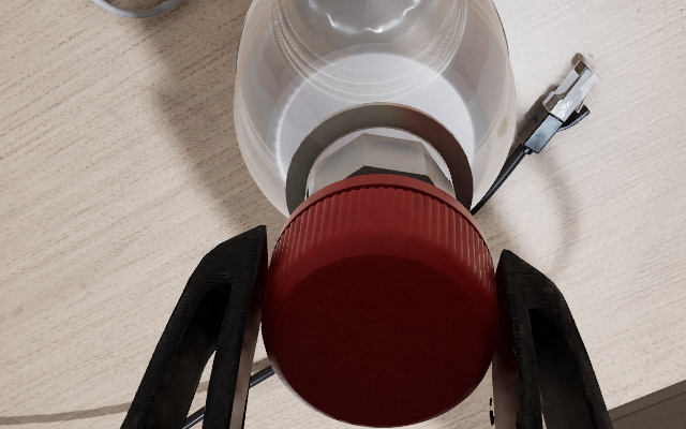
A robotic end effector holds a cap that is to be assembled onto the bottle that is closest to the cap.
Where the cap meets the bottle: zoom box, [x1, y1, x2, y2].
[200, 99, 530, 429]
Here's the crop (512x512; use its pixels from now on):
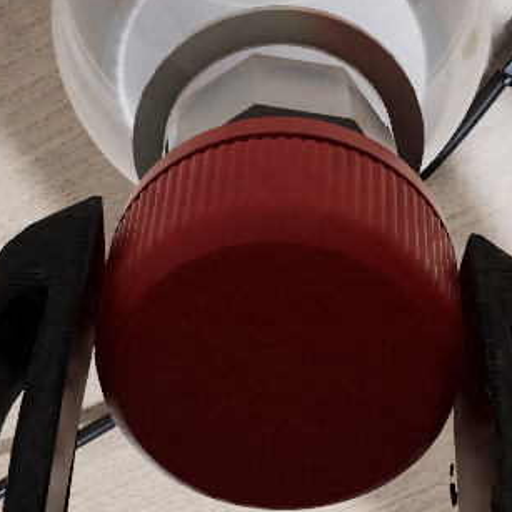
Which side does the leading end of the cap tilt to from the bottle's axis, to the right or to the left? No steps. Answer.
Right
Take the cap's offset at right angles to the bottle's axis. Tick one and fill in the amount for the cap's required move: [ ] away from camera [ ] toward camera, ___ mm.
Away from camera, 3.3 mm
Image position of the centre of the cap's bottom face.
(281, 268)
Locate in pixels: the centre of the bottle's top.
(282, 214)
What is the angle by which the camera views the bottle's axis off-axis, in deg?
29 degrees
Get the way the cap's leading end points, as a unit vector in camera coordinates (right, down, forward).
[0.07, -0.47, 0.88]
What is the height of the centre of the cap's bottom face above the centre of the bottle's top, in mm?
15.9 mm
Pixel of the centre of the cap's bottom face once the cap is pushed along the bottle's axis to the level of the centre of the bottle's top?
(277, 186)
